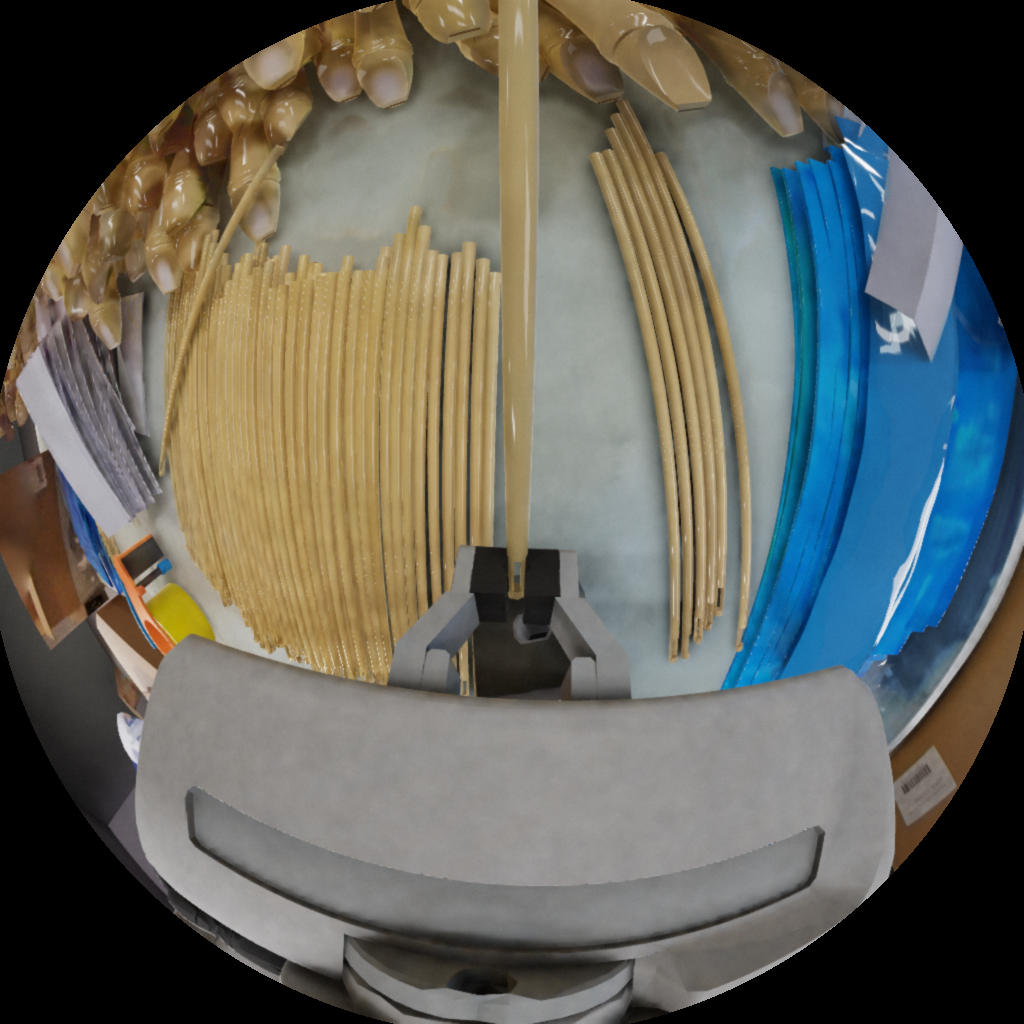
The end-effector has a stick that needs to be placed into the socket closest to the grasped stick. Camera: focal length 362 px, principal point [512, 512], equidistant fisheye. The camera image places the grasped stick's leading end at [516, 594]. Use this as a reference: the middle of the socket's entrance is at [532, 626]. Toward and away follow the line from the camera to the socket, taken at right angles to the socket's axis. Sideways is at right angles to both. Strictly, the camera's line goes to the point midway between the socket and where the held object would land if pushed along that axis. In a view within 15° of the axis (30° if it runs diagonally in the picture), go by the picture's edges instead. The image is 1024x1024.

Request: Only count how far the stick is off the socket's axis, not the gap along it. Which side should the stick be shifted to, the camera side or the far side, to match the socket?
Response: The camera side, 6 mm.
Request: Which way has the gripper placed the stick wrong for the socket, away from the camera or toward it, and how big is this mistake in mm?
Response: Away from the camera, 6 mm.
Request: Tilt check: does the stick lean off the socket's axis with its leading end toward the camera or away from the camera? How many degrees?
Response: Toward, 1°
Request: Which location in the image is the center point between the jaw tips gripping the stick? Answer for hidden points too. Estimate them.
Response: [517, 556]
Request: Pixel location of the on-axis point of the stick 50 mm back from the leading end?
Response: [518, 476]
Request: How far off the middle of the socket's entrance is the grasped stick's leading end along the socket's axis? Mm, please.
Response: 15 mm
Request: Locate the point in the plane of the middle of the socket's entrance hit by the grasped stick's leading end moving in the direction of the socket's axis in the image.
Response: [526, 611]
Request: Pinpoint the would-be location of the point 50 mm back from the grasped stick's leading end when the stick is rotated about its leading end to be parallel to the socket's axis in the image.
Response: [466, 500]
